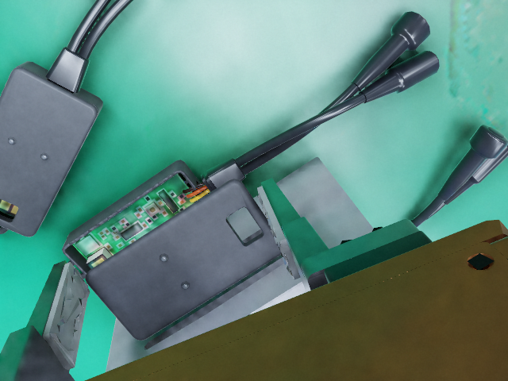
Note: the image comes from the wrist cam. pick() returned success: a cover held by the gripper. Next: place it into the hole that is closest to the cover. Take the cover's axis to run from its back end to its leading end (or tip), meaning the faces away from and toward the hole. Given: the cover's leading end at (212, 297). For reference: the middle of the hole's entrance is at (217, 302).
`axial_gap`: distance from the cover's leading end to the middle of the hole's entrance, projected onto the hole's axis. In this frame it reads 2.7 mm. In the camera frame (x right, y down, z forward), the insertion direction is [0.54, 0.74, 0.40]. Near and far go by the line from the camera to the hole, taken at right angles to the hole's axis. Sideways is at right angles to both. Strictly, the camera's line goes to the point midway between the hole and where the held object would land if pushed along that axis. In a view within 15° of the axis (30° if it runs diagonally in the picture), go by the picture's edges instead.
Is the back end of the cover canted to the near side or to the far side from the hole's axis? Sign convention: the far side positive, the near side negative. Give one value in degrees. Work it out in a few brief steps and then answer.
If it were straight, the cover would be seen about 60° from end-on
It's seen about 65° from end-on
Its back end leans 65 - 60 = 5° to the far side, so its leading end points to the near side
So: 5
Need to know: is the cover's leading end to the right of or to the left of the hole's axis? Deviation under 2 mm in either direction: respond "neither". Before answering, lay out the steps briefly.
Leading end at (212, 297), hole at (217, 302)
Gap along the axis ≈ 2.7 mm
Pushed straight in, it lands at (216, 302)
Its miss has a component of 0.1 px left
Scale that way ≈ 2.68 px/mm
Offset = 0.1 / 2.68 = 0.0 mm
So: neither
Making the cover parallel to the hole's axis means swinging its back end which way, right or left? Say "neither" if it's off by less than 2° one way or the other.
left
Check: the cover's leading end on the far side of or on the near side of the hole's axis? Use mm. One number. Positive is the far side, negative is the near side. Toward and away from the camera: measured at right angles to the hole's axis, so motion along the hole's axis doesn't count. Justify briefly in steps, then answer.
Leading end at (212, 297), hole at (217, 302)
Gap along the axis ≈ 2.7 mm
Pushed straight in, it lands at (216, 302)
Its miss has a component of 0.7 px to the far side
Scale that way ≈ 1.35 px/mm
Offset = 0.7 / 1.35 = 0.5 mm
So: 0.5
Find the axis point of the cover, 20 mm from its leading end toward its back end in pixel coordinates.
(182, 258)
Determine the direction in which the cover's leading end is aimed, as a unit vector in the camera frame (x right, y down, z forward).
[0.53, 0.79, 0.30]
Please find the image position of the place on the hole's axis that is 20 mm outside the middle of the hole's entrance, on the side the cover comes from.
(186, 267)
